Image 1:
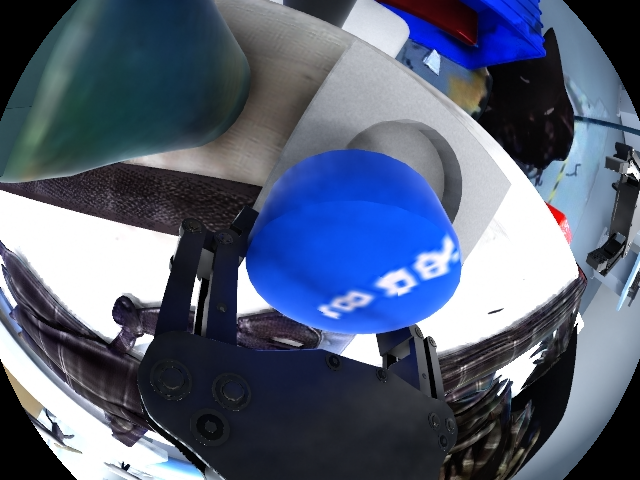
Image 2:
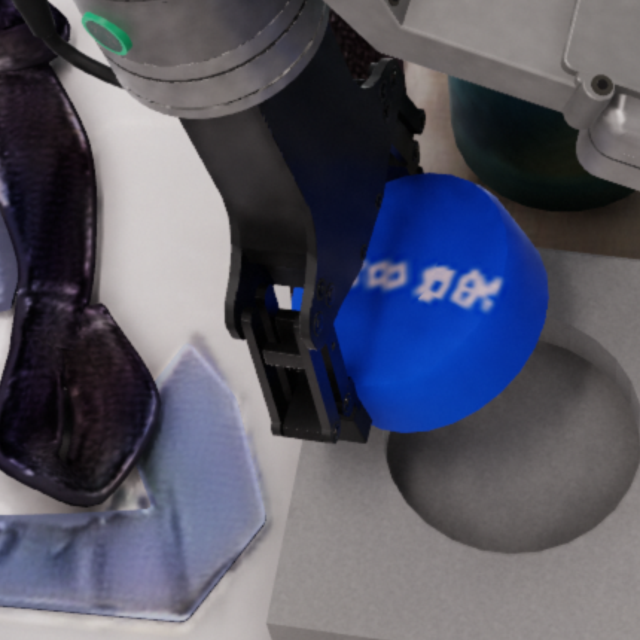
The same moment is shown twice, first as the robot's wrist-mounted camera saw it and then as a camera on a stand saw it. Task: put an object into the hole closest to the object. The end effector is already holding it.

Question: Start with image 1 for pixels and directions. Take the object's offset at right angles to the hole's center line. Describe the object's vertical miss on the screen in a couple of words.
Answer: Too far down
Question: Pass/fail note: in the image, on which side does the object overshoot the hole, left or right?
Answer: Left
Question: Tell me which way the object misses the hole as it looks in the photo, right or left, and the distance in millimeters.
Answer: Left, 32.2 millimeters
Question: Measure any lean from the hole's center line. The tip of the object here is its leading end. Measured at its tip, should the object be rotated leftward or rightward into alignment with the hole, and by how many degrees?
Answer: Leftward, 14°
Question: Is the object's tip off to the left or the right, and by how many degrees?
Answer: The right, 14°
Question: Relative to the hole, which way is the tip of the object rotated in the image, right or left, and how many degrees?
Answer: Right, 14 degrees
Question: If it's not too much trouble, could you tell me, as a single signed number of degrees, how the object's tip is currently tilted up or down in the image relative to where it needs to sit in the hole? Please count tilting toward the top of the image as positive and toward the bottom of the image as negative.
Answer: +20°
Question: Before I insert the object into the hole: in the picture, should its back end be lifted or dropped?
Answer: Lifted
